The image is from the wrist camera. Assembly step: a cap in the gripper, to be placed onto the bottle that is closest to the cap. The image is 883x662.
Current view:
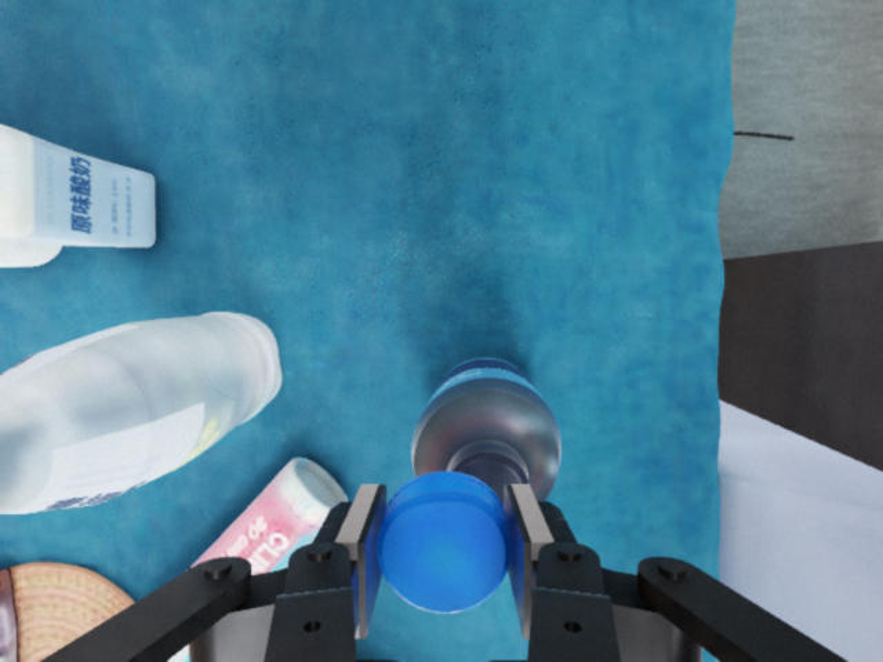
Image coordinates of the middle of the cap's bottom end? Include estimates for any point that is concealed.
[444, 527]

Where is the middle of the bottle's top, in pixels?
[488, 495]

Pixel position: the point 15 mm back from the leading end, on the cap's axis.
[445, 555]

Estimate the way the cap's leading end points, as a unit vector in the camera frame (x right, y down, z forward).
[0.00, -0.09, 1.00]

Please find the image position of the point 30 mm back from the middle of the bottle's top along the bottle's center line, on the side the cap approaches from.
[492, 538]

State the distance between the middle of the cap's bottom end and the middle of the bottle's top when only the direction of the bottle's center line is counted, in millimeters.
27 mm

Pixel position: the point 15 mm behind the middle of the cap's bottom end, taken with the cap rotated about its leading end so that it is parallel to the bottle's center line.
[441, 554]

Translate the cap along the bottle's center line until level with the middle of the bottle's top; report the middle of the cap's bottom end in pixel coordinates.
[448, 489]

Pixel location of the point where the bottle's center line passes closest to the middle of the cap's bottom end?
[491, 533]

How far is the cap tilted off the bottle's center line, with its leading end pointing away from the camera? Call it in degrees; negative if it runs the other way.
0

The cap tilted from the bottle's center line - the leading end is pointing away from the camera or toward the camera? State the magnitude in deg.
0°

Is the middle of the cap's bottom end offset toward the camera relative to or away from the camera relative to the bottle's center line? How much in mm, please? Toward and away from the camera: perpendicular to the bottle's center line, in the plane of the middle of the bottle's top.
toward, 1 mm

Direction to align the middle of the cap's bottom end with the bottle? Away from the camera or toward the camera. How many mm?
away, 1 mm
